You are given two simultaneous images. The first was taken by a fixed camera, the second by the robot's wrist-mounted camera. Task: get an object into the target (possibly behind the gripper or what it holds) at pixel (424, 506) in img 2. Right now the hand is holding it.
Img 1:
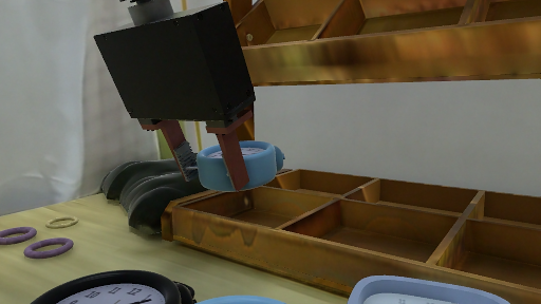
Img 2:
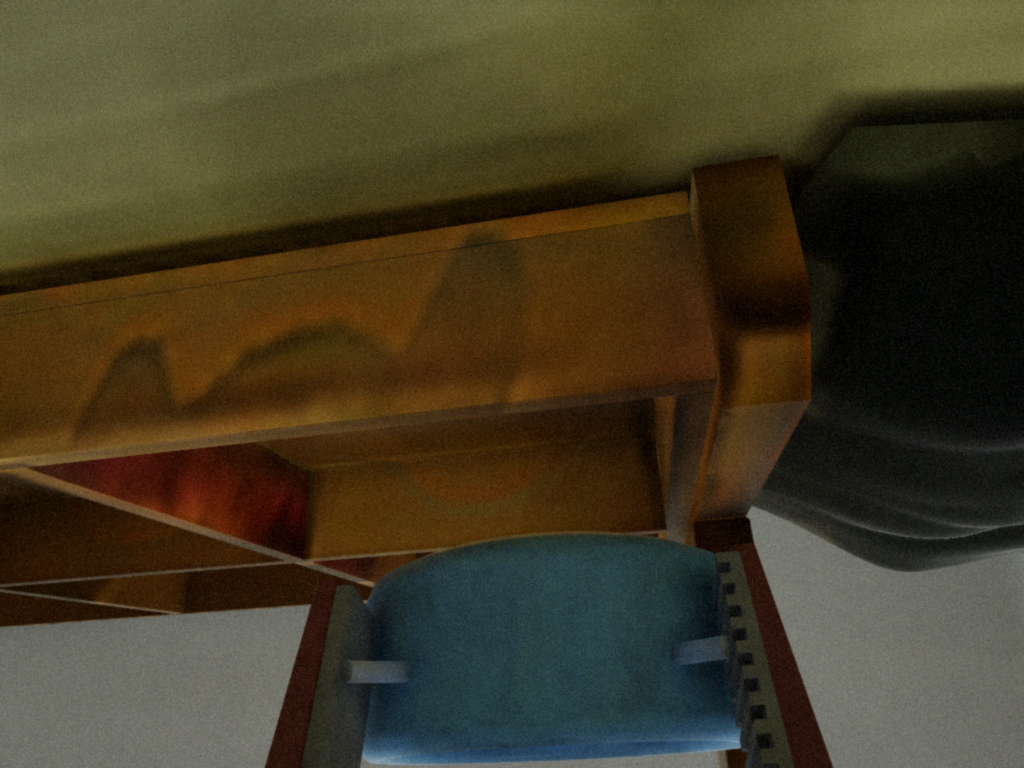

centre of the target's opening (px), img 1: (260, 202)
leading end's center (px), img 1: (239, 180)
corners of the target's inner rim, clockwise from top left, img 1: (179, 206), (250, 184), (335, 198), (274, 228)
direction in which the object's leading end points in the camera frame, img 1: [0.09, 0.97, 0.23]
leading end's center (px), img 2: (551, 578)
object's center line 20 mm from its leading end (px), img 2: (557, 667)
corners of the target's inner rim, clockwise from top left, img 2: (20, 467), (678, 394), (668, 529), (303, 559)
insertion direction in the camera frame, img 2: [-0.05, -0.92, 0.38]
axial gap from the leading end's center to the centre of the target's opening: 19.8 mm
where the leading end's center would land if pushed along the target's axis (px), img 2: (545, 497)
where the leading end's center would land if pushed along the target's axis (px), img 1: (239, 197)

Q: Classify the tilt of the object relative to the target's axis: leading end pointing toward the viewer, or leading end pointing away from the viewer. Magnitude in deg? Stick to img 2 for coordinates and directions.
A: away, 7°

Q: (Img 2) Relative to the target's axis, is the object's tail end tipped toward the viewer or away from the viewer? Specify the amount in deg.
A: toward, 7°

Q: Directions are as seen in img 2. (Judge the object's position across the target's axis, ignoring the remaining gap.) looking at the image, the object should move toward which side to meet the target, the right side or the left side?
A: the left side

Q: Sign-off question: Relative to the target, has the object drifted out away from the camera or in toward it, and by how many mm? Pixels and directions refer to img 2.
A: In toward the camera, 4.7 mm

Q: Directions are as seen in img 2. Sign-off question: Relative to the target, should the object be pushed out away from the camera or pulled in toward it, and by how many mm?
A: Out away from the camera, 4.7 mm

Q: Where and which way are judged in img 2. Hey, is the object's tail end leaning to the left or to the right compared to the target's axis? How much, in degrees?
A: left, 1°

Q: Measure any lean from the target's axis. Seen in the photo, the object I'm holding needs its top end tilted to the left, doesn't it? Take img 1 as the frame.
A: No

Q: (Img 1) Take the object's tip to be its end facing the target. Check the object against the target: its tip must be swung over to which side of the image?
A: Left
